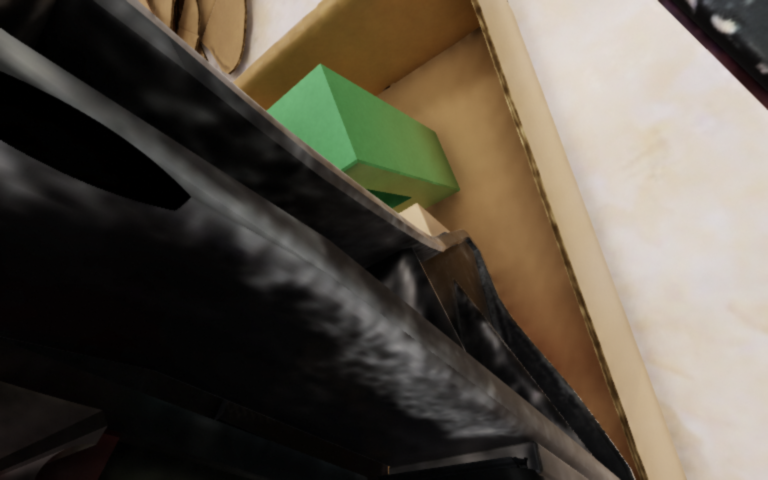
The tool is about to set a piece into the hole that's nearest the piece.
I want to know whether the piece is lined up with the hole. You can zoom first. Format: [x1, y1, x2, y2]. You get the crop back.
[180, 0, 560, 380]
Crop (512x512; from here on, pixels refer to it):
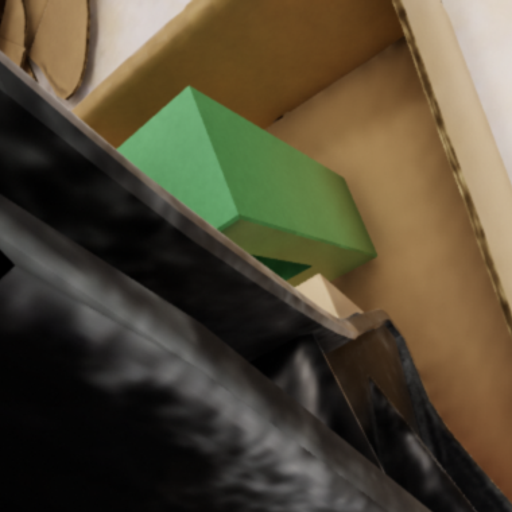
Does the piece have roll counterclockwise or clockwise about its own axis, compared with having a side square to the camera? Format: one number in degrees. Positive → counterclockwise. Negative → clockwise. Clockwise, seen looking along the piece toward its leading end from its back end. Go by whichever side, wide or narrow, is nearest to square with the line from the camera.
20
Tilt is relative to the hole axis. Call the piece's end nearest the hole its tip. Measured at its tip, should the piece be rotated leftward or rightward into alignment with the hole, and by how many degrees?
Leftward, 2°
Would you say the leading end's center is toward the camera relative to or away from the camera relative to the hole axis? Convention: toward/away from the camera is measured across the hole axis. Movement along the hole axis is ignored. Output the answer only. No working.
Toward
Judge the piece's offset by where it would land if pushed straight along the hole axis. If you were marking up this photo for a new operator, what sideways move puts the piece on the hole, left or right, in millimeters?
Left, 13.3 mm
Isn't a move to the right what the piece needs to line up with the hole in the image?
No
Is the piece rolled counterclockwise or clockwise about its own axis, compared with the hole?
Clockwise
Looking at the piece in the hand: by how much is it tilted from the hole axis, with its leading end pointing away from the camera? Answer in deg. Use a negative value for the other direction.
18
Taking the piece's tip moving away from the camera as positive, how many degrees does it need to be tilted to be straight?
-18°
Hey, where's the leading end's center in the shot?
(296, 322)
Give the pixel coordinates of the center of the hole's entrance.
(232, 289)
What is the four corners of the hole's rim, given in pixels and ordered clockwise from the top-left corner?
(142, 315), (244, 253), (313, 265), (223, 314)
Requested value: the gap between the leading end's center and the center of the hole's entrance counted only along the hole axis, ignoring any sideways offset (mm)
16.0 mm
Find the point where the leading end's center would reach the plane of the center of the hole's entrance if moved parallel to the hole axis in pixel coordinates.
(275, 268)
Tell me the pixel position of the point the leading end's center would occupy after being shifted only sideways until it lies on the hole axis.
(251, 341)
